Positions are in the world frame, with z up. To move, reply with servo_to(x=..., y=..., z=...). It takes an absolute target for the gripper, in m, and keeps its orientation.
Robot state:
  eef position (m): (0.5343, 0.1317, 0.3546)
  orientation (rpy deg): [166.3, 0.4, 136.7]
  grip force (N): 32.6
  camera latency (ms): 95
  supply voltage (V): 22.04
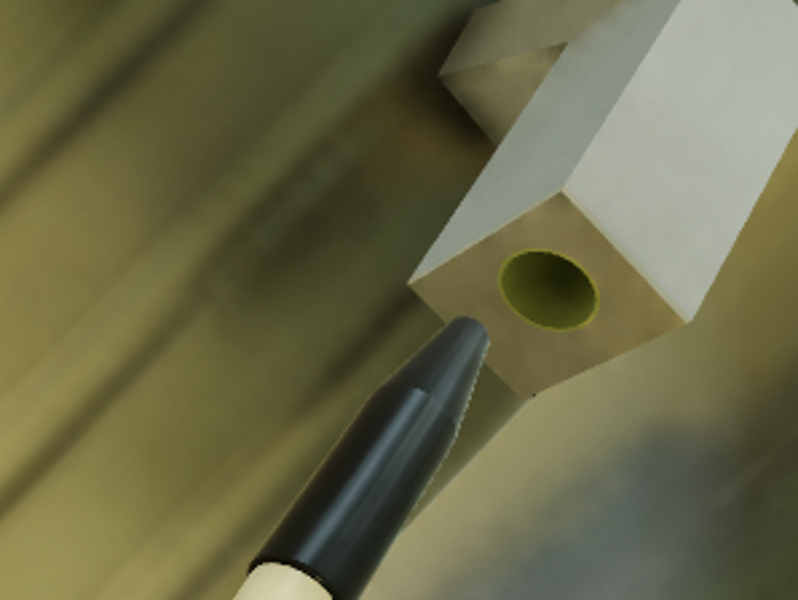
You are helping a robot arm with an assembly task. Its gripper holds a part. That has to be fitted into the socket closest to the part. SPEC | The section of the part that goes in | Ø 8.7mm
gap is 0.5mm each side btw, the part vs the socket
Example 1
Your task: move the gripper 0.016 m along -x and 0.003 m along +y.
servo_to(x=0.5183, y=0.1347, z=0.3546)
